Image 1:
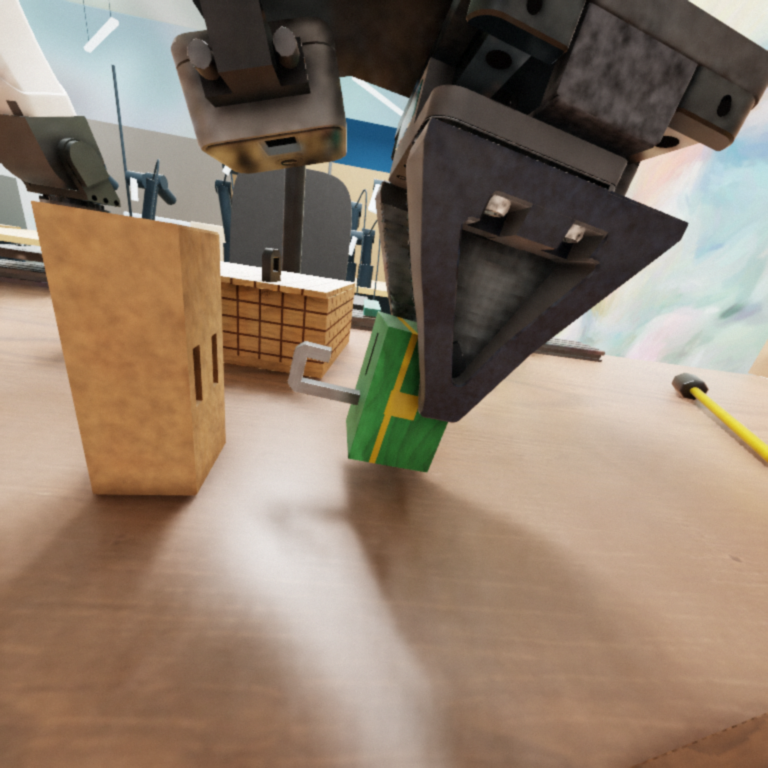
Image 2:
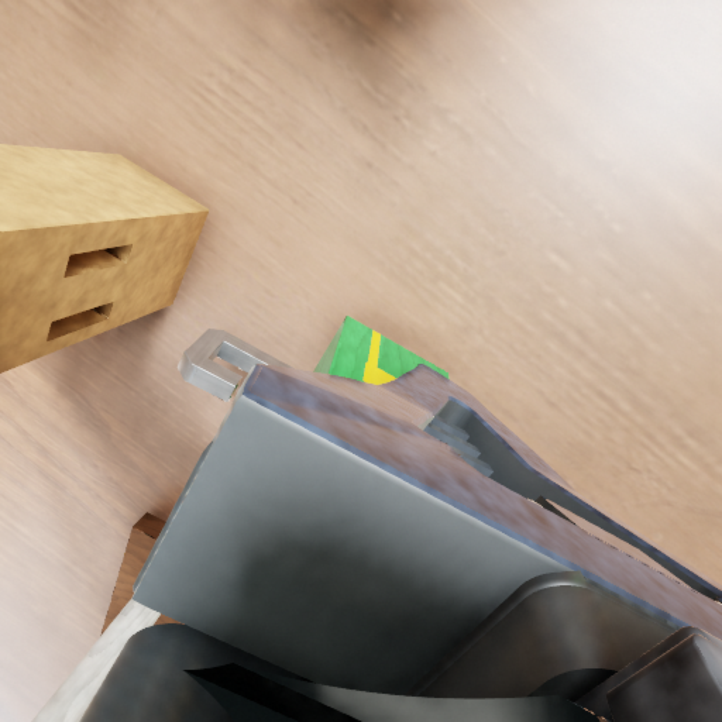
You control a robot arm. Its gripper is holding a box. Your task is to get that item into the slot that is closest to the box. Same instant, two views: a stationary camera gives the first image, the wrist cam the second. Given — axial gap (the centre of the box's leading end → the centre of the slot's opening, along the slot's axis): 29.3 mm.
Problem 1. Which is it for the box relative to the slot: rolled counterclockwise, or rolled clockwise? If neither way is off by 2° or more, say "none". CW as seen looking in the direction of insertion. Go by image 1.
none

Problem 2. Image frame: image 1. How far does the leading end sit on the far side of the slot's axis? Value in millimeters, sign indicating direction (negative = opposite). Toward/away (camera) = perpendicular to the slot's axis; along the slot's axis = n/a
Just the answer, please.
-6.0

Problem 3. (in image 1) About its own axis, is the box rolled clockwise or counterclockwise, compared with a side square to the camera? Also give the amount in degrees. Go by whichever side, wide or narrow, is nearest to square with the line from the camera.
20° counterclockwise

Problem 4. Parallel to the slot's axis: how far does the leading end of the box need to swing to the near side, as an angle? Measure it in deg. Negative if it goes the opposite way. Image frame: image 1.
-2

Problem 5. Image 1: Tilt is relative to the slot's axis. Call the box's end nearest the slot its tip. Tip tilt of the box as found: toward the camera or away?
As found, the tip is tilted 2° toward the camera.

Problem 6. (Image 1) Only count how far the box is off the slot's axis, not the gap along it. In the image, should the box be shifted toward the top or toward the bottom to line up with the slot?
Toward the bottom

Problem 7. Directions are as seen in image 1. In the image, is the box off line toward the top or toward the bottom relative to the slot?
Toward the top
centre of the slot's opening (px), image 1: (215, 360)
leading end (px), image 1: (291, 364)
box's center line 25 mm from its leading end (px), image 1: (354, 379)
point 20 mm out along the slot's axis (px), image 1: (268, 365)
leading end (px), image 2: (193, 347)
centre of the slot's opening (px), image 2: (101, 259)
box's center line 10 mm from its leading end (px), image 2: (232, 367)
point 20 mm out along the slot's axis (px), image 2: (173, 304)
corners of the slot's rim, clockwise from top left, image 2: (69, 254), (133, 243), (126, 263), (63, 278)
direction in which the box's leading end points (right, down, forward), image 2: [-0.86, -0.48, -0.15]
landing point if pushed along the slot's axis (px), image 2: (86, 281)
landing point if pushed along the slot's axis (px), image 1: (209, 357)

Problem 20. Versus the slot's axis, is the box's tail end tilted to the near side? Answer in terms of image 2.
no
